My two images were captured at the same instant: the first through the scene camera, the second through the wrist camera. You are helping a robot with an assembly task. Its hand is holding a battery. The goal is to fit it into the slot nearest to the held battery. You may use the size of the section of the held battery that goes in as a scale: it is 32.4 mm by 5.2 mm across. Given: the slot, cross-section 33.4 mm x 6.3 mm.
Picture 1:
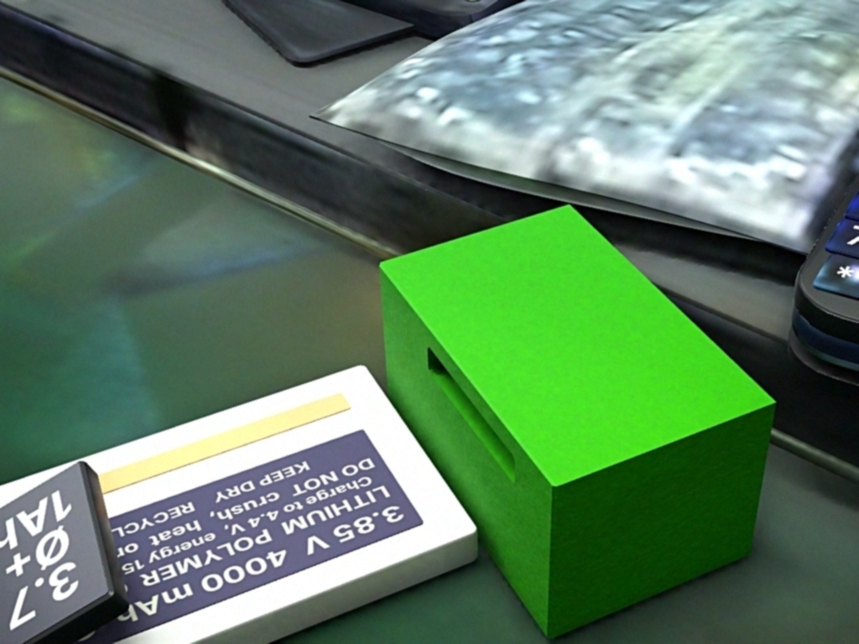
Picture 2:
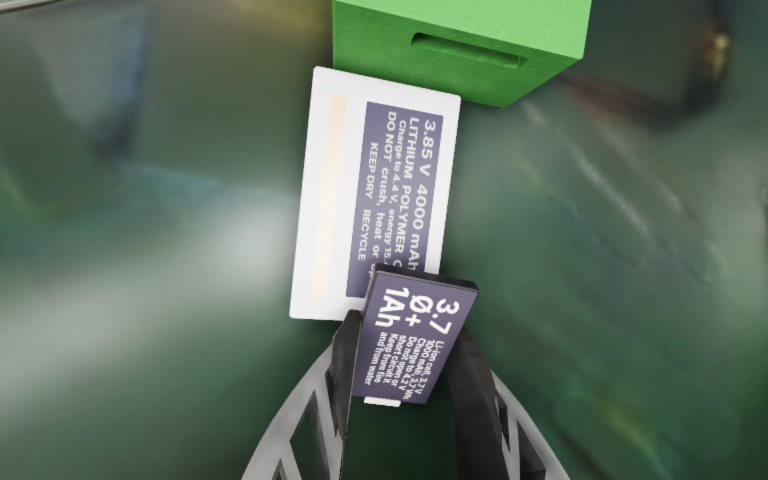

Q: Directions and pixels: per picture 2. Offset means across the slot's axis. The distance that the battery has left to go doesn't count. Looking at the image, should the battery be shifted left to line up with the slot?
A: No
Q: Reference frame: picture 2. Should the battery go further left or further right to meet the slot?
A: right
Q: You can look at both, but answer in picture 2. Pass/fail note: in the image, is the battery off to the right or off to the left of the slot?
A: Off to the left
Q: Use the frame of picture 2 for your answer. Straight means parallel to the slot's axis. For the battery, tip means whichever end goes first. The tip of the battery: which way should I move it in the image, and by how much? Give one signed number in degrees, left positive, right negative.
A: 12°
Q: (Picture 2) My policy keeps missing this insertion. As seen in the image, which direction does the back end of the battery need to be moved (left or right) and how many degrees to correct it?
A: Right, 12 degrees
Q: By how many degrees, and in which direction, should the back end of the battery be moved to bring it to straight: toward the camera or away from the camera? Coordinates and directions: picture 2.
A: 19°, toward the camera
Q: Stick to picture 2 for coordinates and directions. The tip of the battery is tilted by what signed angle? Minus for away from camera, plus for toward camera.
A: +19°
